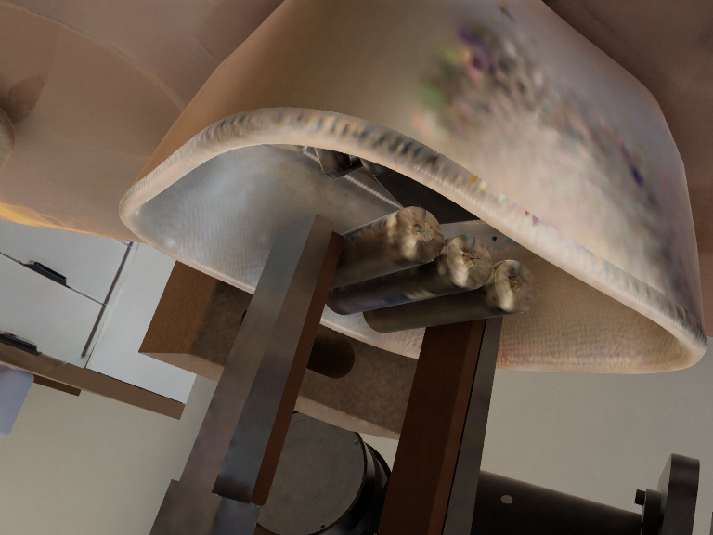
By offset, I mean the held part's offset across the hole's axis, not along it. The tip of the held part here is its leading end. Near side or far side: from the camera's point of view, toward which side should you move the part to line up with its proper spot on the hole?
Far side

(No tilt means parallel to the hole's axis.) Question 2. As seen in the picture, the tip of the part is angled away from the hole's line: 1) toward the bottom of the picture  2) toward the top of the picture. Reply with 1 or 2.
1

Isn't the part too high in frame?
Yes

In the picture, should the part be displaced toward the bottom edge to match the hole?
Yes
